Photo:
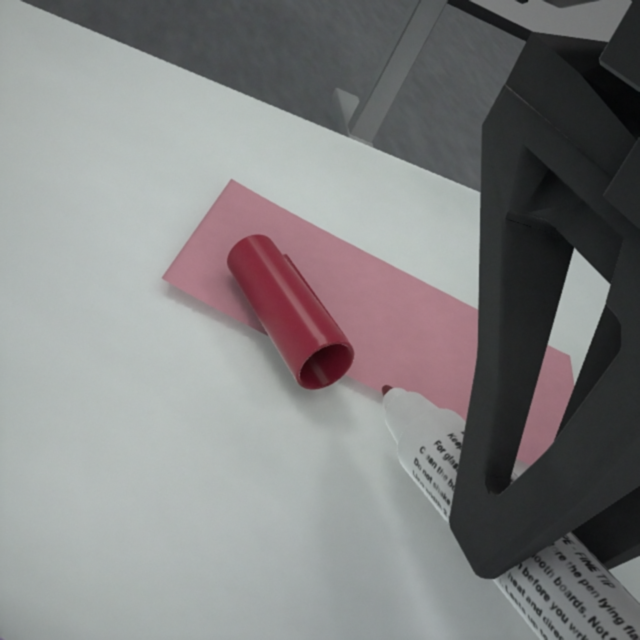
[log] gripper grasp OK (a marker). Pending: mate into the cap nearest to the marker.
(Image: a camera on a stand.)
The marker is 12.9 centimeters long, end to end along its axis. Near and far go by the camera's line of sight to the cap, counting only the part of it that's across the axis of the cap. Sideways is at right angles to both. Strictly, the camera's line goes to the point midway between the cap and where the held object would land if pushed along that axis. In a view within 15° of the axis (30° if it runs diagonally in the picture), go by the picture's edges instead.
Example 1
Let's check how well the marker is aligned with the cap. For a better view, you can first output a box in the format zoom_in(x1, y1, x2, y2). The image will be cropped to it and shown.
zoom_in(270, 250, 490, 470)
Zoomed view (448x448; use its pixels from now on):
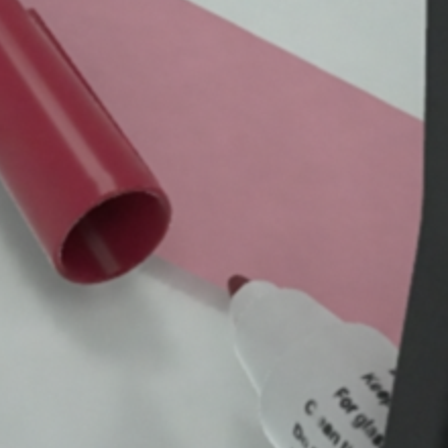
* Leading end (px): (231,277)
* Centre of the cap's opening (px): (114,237)
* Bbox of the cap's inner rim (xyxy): [61, 192, 166, 279]
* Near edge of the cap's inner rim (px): (93,208)
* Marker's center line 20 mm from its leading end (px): (307,364)
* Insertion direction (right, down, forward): [-0.45, -0.64, 0.62]
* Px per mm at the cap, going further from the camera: 5.0
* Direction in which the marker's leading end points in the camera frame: [-0.36, -0.41, 0.84]
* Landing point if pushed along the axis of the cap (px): (189,220)
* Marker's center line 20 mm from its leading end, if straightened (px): (320,402)

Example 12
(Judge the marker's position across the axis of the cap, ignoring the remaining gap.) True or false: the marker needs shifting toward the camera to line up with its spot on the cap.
True

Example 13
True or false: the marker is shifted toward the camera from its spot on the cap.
False

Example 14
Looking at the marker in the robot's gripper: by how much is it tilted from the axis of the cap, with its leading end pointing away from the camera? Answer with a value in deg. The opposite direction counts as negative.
19

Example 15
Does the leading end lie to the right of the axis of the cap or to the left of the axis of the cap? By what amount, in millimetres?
8.4 mm right
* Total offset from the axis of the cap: 10.3 mm
